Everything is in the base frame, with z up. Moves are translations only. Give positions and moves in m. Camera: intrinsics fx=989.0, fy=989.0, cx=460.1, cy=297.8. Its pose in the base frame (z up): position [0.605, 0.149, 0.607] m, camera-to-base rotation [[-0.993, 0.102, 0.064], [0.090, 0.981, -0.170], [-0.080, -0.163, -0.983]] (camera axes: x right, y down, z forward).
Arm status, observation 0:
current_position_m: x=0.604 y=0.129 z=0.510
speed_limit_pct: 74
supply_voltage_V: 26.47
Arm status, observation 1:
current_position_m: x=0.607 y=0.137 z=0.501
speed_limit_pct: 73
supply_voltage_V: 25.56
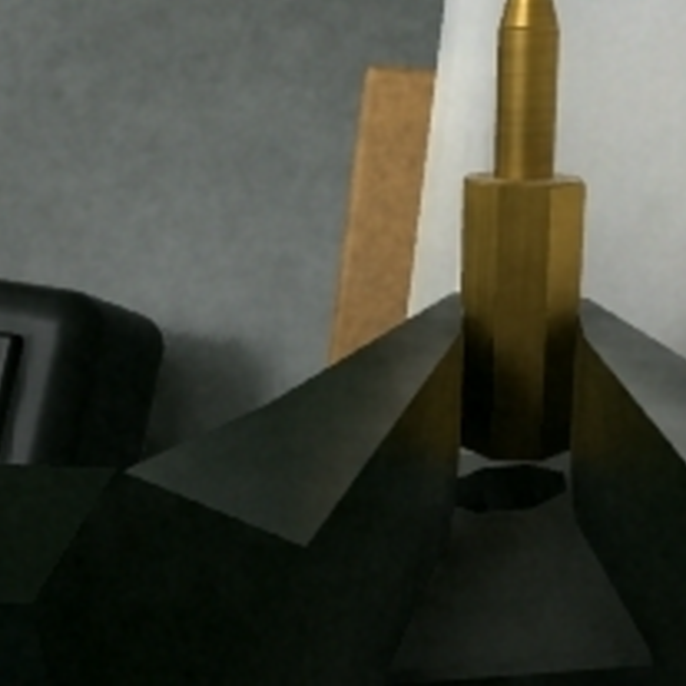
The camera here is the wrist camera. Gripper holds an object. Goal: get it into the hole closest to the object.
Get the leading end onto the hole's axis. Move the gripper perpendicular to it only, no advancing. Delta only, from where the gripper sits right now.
x=0.002 y=0.000 z=0.000

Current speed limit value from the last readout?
73%
